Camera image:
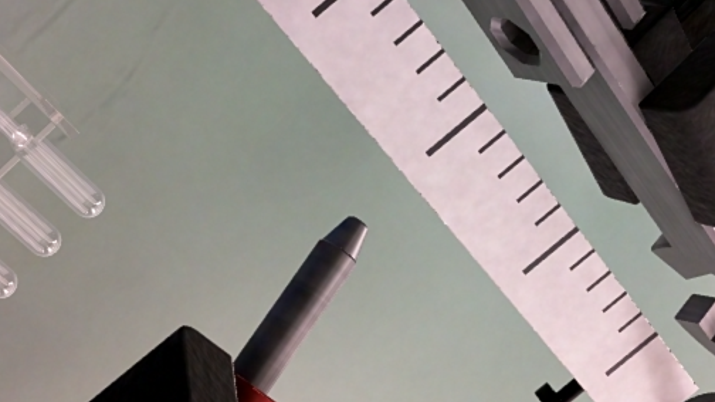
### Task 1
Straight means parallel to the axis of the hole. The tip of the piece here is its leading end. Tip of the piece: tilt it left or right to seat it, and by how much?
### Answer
Right by 6.9°
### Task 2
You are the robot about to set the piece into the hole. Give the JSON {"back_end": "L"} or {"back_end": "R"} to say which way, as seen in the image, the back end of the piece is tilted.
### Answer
{"back_end": "R"}
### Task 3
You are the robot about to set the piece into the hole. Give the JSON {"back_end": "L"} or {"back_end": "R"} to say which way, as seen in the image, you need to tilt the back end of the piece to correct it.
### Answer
{"back_end": "L"}
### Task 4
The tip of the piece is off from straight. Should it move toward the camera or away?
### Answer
away
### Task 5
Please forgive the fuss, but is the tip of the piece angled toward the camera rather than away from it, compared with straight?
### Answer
Yes
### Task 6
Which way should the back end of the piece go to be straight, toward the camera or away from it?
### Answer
Toward the camera, by 1.6°.
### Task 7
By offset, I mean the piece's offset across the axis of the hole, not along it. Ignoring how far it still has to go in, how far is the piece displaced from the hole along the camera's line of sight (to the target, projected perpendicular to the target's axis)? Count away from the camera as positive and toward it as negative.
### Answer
+8.8 mm
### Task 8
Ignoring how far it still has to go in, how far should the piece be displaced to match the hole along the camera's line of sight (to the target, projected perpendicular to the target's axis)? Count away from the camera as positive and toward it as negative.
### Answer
-8.8 mm
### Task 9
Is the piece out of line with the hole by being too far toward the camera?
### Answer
No
